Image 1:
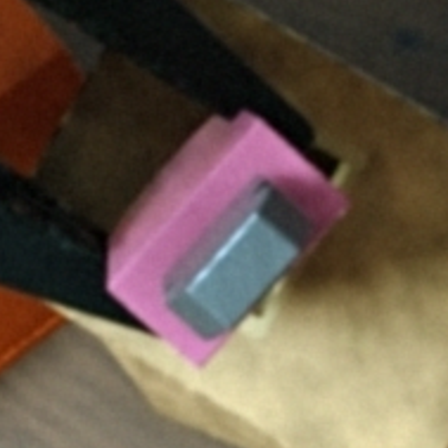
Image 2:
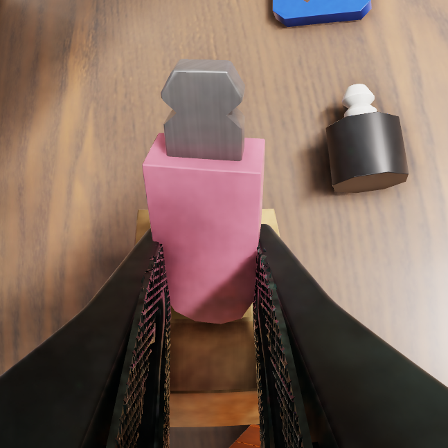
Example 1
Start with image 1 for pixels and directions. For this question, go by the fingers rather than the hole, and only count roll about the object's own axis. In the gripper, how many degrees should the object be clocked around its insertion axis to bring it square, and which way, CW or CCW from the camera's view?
9.8° CCW
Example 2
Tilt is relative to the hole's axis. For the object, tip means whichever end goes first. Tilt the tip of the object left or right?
Right
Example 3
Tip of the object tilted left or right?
Left
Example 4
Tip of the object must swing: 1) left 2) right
2
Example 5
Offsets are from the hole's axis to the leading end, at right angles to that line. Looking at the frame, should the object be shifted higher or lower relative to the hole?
Lower
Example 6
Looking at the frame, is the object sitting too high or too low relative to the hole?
Too high
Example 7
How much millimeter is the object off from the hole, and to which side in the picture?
6 mm to the left
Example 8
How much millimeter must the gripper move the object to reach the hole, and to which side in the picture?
6 mm to the right
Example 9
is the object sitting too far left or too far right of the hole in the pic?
too far left
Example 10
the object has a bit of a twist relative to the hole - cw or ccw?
cw
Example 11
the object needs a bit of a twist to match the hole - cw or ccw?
ccw
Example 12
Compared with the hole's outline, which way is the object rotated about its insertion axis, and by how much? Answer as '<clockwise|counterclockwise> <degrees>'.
clockwise 11.8
